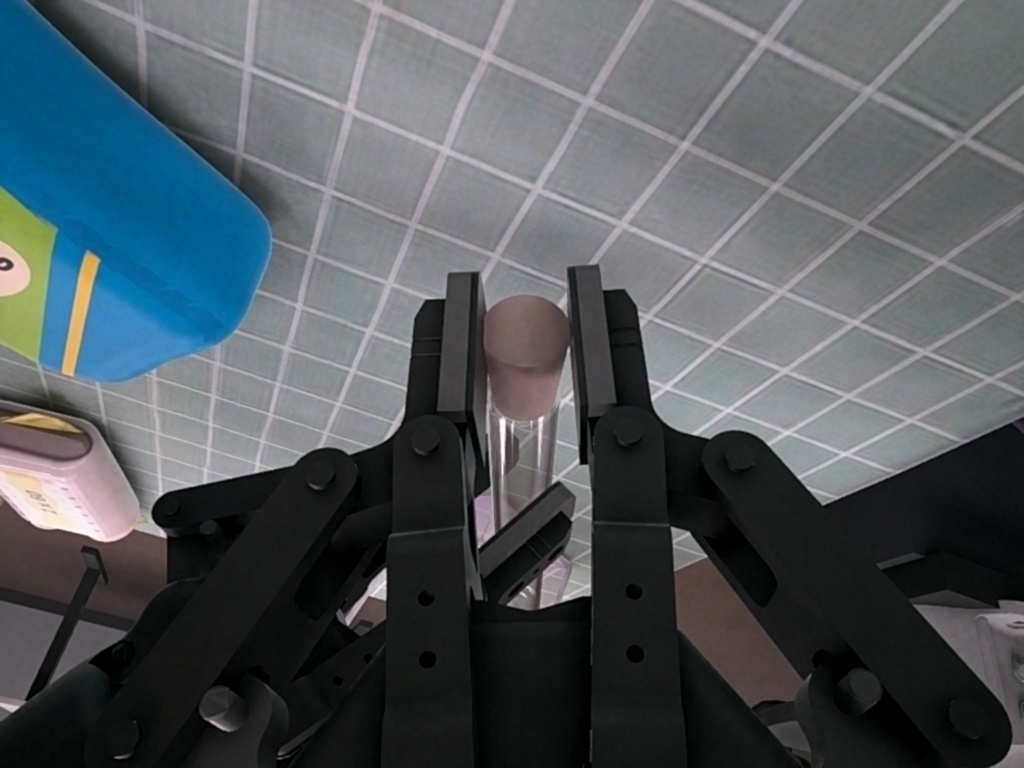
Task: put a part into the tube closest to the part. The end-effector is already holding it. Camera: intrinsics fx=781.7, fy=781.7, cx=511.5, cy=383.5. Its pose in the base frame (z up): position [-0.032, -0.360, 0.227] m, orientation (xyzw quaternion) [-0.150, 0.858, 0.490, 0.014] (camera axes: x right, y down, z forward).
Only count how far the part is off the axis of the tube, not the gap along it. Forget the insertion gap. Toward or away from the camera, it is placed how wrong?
Too much toward the camera
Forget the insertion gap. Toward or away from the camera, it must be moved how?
Away from the camera
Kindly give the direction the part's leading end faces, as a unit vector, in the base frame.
[-0.25, 0.97, 0.01]
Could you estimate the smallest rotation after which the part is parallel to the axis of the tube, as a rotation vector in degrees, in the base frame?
[-1, 0, 0]
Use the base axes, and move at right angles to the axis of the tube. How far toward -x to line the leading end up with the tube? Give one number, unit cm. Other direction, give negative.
-0.06
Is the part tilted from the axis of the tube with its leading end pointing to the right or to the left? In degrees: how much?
0 deg
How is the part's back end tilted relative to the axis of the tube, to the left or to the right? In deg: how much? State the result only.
0 deg
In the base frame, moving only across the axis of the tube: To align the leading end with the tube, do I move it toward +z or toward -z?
-z
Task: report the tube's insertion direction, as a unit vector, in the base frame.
[-0.25, 0.97, -0.01]
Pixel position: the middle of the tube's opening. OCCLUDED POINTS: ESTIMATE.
(523,390)
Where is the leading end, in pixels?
(524,395)
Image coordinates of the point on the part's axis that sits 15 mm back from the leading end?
(524,361)
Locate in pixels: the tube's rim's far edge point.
(523,362)
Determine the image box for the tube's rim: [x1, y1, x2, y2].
[489, 362, 556, 420]
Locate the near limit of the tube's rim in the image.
(522,420)
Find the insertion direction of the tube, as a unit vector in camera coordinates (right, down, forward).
[0.00, 0.52, 0.85]
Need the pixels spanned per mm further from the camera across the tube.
3.4
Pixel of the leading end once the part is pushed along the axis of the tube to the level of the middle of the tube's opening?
(523,400)
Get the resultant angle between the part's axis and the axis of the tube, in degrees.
1
